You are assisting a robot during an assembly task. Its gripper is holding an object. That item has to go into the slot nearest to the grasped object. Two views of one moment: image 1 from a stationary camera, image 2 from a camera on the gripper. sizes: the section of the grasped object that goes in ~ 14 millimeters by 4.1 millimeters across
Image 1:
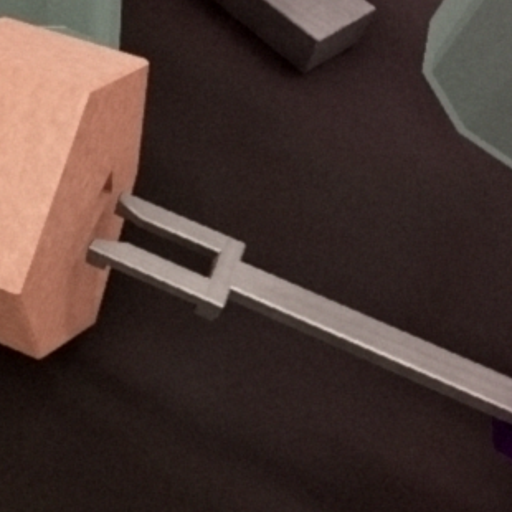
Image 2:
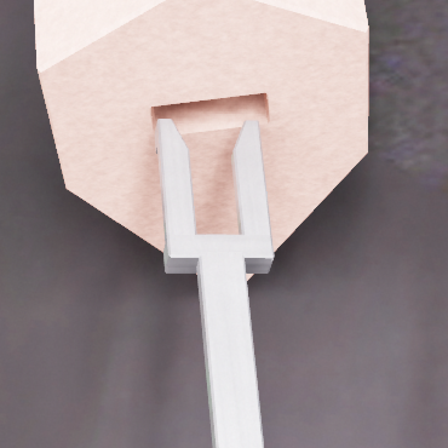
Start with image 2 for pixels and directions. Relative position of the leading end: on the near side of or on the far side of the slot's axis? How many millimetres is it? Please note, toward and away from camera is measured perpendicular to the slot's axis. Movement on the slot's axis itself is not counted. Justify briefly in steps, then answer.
Image 2: leading end at [206, 127], slot at [210, 115]
Image 1: leading end at [103, 225], slot at [92, 218]
Let g be the gap along the axis, d the offset away from image 2's camera, and s the offset to the right in image 2
s ≈ -0.7 mm
In image 2 it looks 1.5 mm out along the axis: 0.75 g + 0.66 d = 1.5
In image 1 it looks 2.0 mm out along the axis: 0.97 g + 0.21 d + 0.13 s = 2.0
Solving: g = 2.2 mm, d = -0.2 mm
Answer: 0.2 mm to the near side

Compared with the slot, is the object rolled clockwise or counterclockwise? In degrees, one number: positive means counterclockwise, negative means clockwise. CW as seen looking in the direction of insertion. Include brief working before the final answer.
Across its leading end, its midline runs from [155, 126] to [256, 127]
Matched to the slot, that would run from [155, 132] to [257, 121]
So it's rolled about 12° clockwise
Answer: -12

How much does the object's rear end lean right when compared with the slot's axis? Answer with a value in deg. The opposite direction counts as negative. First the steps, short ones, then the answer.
Leading end at [206, 127]
30 mm back along its center line: [224, 317]
If it were straight, that would be at [226, 307]
The difference has a component of 2.9 px left
At about 7.79 px/mm, that's 2.9 / 7.79 = 0.4 mm
Its rear end leans asin(0.4 / 30) = 1° that way, so its leading end points right
Answer: -1

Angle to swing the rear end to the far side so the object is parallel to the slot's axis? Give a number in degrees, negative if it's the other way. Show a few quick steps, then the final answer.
Leading end at [206, 127]
30 mm back along its center line: [224, 317]
If it were straight, that would be at [226, 307]
The difference has a component of 11.2 px to the far side
At about 4.41 px/mm, that's 11.2 / 4.41 = 2.5 mm
Its rear end leans asin(2.5 / 30) = 5° that way, so its leading end points to the near side
Answer: -5

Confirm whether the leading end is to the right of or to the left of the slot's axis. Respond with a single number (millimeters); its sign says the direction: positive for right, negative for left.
-0.7

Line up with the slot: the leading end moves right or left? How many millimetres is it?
0.7 mm right

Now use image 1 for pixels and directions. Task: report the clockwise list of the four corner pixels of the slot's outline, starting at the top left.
[112, 168], [111, 193], [72, 268], [70, 247]

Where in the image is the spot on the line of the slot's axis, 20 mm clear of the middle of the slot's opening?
[209, 261]

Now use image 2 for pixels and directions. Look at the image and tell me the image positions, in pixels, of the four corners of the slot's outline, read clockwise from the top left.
[148, 106], [267, 92], [270, 123], [154, 137]

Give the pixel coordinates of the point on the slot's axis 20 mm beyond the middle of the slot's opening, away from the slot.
[223, 231]

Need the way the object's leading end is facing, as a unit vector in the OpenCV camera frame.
[-0.08, -0.90, 0.42]

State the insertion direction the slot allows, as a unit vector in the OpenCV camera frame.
[-0.08, -0.86, 0.50]

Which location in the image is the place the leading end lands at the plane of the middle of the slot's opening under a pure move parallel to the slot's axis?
[205, 114]

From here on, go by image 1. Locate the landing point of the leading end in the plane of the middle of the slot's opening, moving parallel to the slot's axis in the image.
[90, 220]

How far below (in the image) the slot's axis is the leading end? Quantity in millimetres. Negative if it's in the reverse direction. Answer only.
0.4
